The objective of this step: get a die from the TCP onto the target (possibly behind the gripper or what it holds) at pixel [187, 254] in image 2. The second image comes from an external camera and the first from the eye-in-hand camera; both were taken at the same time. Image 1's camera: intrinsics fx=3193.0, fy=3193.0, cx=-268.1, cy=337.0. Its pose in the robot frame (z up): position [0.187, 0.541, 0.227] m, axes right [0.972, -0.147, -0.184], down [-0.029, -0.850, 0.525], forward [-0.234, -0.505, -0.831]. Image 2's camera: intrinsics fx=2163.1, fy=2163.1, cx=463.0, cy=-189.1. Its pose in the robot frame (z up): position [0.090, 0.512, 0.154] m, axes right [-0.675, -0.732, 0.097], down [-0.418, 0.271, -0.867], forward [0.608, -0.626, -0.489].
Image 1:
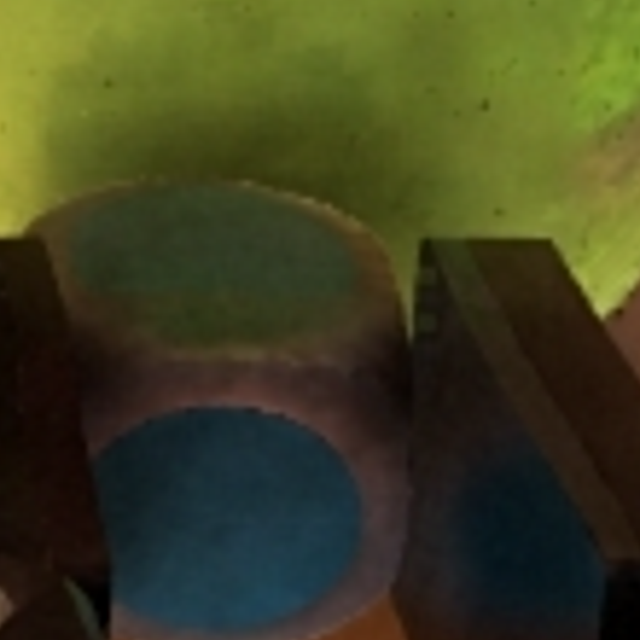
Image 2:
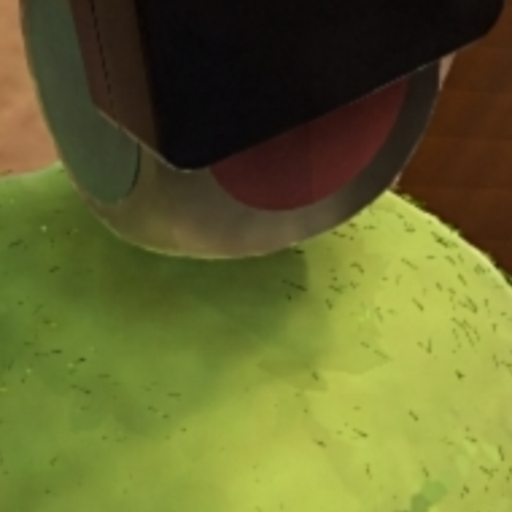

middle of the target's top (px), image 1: [210, 226]
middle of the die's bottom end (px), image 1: [183, 313]
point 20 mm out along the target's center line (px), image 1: [187, 414]
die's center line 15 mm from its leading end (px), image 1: [218, 454]
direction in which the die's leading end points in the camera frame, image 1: [0.00, -0.50, 0.87]
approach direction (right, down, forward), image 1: [0.18, -0.53, 0.83]
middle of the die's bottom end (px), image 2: [229, 169]
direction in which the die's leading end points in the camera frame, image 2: [0.04, 0.93, 0.37]
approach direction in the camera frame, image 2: [-0.10, 0.87, 0.49]
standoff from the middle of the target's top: 6.5 mm
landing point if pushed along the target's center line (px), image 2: [225, 253]
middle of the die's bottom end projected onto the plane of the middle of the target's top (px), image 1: [190, 255]

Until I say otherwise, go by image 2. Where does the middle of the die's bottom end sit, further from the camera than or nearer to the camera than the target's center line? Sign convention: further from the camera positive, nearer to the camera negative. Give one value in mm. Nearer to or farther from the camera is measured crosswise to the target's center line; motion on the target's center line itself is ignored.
0.2

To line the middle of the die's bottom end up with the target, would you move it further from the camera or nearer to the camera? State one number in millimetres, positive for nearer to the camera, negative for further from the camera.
0.2

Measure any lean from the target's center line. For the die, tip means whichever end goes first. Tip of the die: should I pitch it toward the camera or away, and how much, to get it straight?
Away, 8°

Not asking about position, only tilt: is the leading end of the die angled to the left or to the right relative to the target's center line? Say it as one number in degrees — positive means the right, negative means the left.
7

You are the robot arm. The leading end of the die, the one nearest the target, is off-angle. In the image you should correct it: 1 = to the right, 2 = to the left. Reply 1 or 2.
2

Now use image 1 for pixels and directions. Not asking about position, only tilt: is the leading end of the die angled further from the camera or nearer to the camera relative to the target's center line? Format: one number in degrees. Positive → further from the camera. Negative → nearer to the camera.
3

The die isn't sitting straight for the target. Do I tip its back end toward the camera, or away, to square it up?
Away
